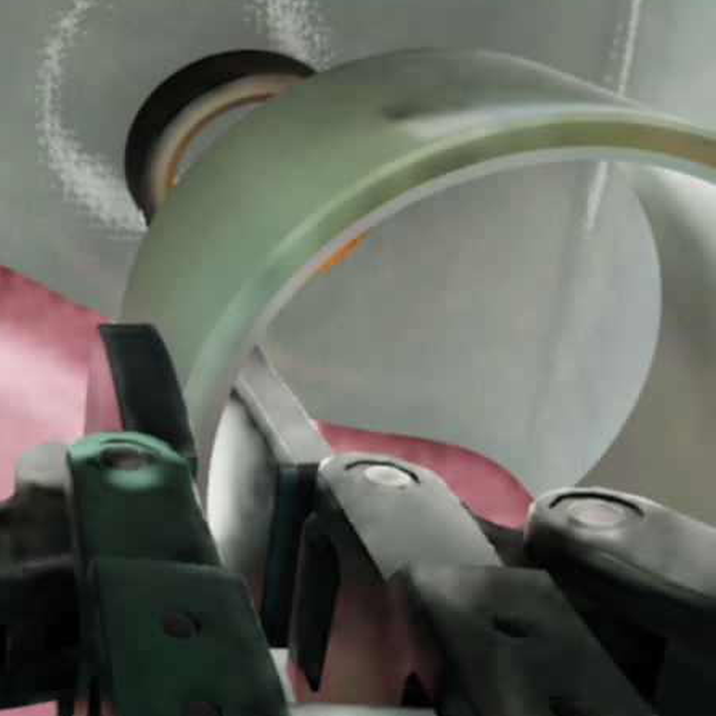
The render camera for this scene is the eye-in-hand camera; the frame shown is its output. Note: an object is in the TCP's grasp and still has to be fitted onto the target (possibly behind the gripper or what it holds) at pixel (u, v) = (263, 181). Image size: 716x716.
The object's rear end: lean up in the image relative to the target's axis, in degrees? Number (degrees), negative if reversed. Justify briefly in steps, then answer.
Leading end at (401, 340)
30 mm back along its center line: (480, 426)
If it were straight, that would be at (480, 428)
The difference has a component of 2.5 px up in the image
At about 7.2 px/mm, that's 2.5 / 7.2 = 0.3 mm
Its rear end leans asin(0.3 / 30) = 1° that way, so its leading end points down in the image
Answer: +1
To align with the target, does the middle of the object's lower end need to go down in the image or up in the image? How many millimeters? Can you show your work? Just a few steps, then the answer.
Leading end at (401, 340), target at (263, 181)
Gap along the axis ≈ 65.5 mm
Pushed straight on, it lands at (289, 213)
Its miss has a component of 32.0 px down in the image
Scale that way ≈ 4.98 px/mm
Offset = 32.0 / 4.98 = 6.4 mm
Answer: 6.4 mm up
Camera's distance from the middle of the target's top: 26.6 cm
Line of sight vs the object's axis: 28°
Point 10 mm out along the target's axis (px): (276, 196)
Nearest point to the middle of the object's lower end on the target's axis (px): (369, 299)
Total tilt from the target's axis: 1°
